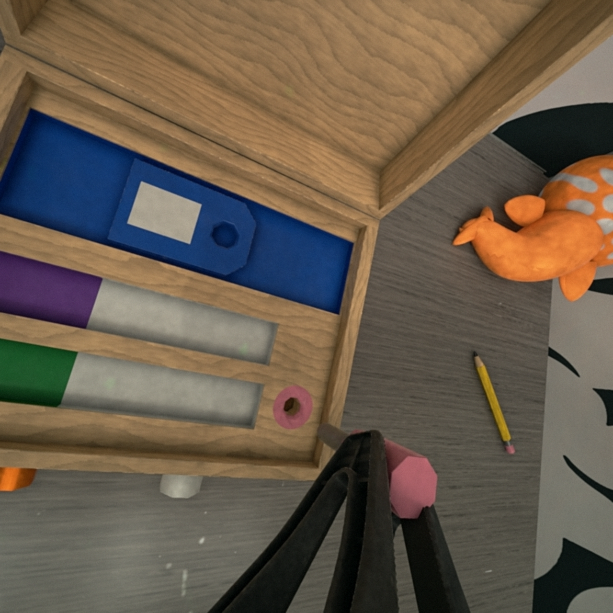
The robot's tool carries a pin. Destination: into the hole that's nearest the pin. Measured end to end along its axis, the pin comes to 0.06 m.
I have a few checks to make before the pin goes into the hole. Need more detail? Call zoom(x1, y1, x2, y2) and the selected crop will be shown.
zoom(260, 370, 360, 470)
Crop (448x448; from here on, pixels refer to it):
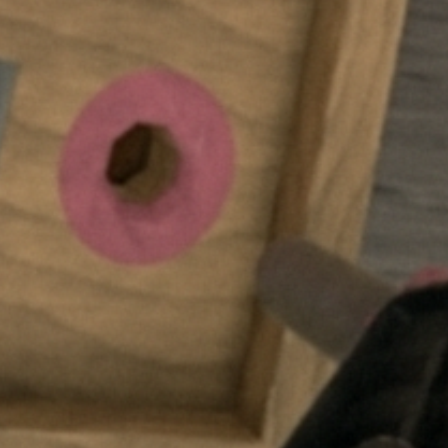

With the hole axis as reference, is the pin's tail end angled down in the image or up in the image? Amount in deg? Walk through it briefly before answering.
Leading end at (276, 269)
10 mm back along its center line: (320, 296)
If it were straight, that would be at (327, 303)
The difference has a component of 7.8 px up in the image
At about 11.21 px/mm, that's 7.8 / 11.21 = 0.7 mm
Its tail end leans asin(0.7 / 10) = 4° that way, so its leading end points down in the image
Final answer: Up, 4°

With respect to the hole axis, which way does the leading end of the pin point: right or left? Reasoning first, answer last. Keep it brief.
Leading end at (276, 269)
10 mm back along its center line: (320, 296)
If it were straight, that would be at (327, 303)
The difference has a component of 6.8 px left
At about 9.65 px/mm, that's 6.8 / 9.65 = 0.7 mm
Its tail end leans asin(0.7 / 10) = 4° that way, so its leading end points right
Final answer: Right

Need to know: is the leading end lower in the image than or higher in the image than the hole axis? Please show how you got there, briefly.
Leading end at (276, 269), hole at (149, 166)
Gap along the axis ≈ 26.1 mm
Pushed straight in, it lands at (172, 199)
Its miss has a component of 35.3 px down in the image
Scale that way ≈ 8.87 px/mm
Offset = 35.3 / 8.87 = 4.0 mm
Final answer: Lower

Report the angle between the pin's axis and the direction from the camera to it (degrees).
27°

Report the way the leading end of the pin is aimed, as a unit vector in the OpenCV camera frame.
[-0.35, 0.13, 0.93]

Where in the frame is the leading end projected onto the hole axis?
(250, 231)

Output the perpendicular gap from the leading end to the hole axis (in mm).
4.9 mm
